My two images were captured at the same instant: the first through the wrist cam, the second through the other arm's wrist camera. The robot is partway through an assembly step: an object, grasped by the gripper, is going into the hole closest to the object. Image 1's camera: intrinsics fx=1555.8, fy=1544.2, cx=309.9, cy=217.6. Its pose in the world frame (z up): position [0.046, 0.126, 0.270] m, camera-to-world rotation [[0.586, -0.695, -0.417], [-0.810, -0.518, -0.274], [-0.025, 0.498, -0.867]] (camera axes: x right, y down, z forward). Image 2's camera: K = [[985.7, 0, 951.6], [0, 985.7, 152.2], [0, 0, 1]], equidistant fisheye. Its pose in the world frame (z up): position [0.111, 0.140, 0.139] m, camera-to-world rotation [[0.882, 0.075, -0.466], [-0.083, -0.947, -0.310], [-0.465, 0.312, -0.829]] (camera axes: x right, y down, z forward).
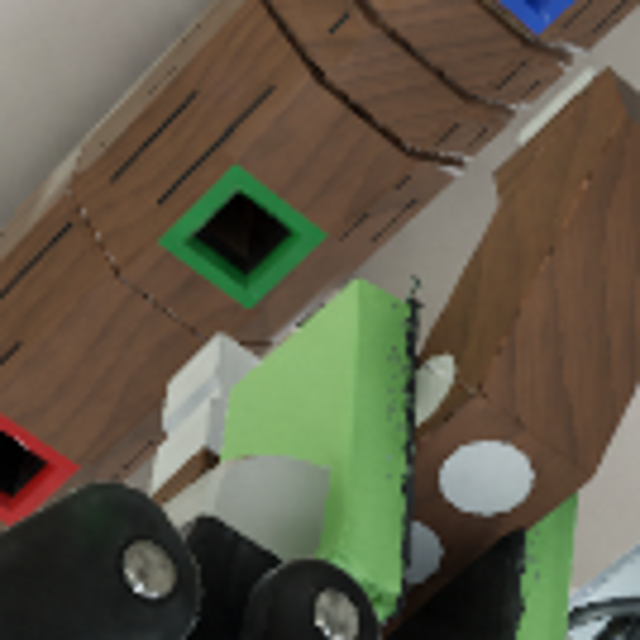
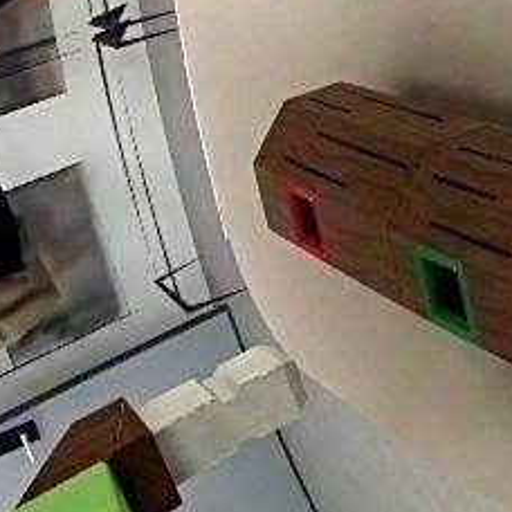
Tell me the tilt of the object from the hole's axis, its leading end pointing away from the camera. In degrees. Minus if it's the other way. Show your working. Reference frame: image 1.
If it were straight, the object would be seen about 36° from end-on
It's seen about 35° from end-on
Its rear end leans 36 - 35 = 1° nearer to the camera, so its leading end points further from the camera
So: 1
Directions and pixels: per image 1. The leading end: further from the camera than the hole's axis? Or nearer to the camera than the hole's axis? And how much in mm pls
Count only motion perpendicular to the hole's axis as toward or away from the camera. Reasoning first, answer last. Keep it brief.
Image 1: leading end at (227, 366), hole at (242, 238)
Image 2: leading end at (292, 372), hole at (444, 293)
Let g be the gap along the axis, d the offset away from image 1's camera, and s the offset to the right in image 1
s ≈ 0.1 mm
In image 1 it looks 19.3 mm out along the axis: 0.51 g + 0.86 d = 19.3
In image 2 it looks 35.9 mm out along the axis: 0.9 g + 0.44 d - 0.04 s = 35.9
Solving: g = 40.7 mm, d = -1.7 mm
So: nearer, 1.7 mm
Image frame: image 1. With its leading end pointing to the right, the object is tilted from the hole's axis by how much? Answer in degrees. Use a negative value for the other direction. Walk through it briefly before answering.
Leading end at (227, 366)
20 mm back along its center line: (217, 450)
If it were straight, that would be at (216, 450)
The difference has a component of 0.1 px to the right
At about 7.26 px/mm, that's 0.1 / 7.26 = 0.0 mm
Its rear end leans asin(0.0 / 20) = 0° that way
So: 0
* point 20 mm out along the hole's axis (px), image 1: (234, 301)
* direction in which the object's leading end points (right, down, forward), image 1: [0.02, -0.49, 0.87]
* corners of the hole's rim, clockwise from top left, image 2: (420, 256), (455, 273), (468, 330), (433, 312)
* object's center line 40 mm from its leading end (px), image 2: (126, 463)
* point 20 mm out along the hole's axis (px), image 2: (371, 331)
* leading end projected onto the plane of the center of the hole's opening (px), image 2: (447, 291)
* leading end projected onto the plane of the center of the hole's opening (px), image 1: (244, 228)
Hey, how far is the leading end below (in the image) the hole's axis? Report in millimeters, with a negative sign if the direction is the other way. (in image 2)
-0.1
